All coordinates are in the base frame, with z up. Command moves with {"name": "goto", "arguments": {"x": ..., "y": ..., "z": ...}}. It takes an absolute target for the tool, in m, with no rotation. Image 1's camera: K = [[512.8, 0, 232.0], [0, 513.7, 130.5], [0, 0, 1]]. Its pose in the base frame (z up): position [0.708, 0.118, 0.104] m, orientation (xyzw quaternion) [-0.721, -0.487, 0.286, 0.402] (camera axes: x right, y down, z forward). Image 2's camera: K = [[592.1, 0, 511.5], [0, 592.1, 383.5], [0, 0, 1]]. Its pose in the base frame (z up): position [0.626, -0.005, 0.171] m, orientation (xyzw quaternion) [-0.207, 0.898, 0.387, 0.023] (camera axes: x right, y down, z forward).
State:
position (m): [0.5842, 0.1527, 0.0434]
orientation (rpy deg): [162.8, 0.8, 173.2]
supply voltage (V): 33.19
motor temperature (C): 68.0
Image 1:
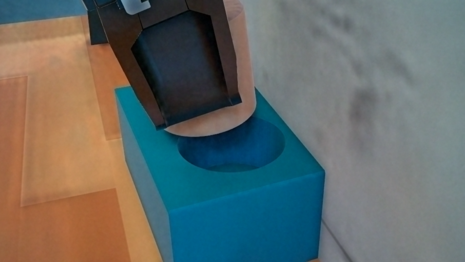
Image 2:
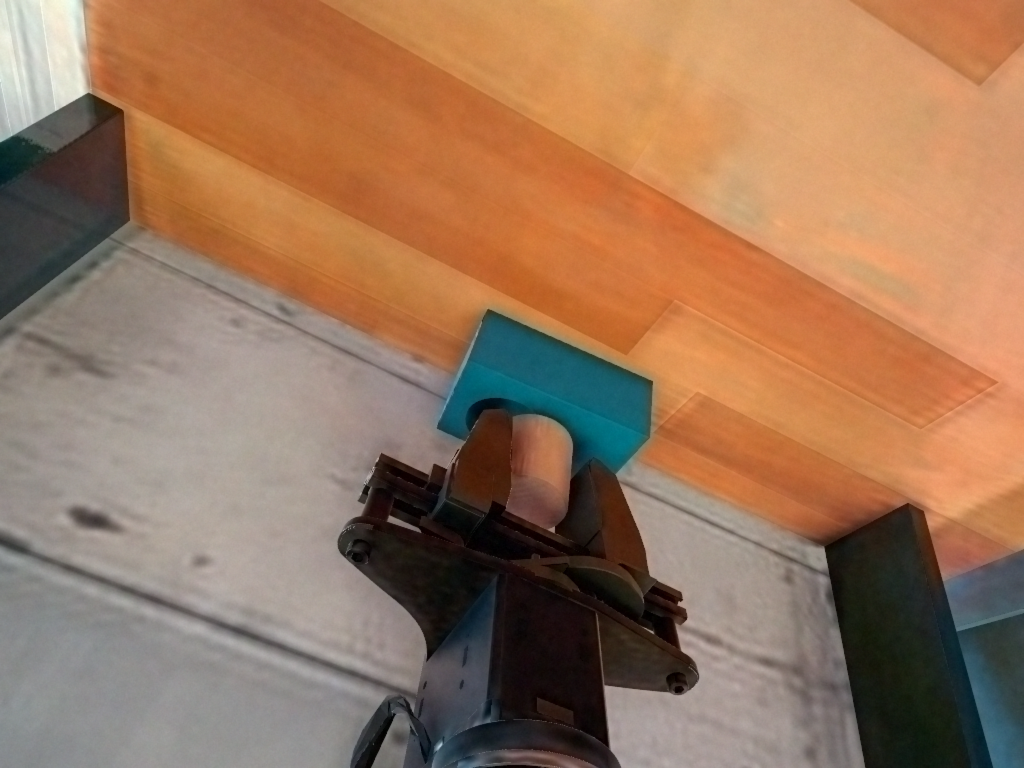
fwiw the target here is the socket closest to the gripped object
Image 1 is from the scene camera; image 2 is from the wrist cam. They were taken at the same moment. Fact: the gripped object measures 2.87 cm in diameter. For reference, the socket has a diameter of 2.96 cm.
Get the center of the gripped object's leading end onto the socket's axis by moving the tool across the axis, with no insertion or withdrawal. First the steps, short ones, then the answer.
Now at [0.5842, 0.1527, 0.0434]
Move by [0.0113, 0.0031, 0.0000]
x: 0.5842 + 0.0113 = 0.5955
y: 0.1527 + 0.0031 = 0.1558
z: 0.0434 + 0.0000 = 0.0434
Final answer: {"name": "goto", "arguments": {"x": 0.5955, "y": 0.1558, "z": 0.0434}}
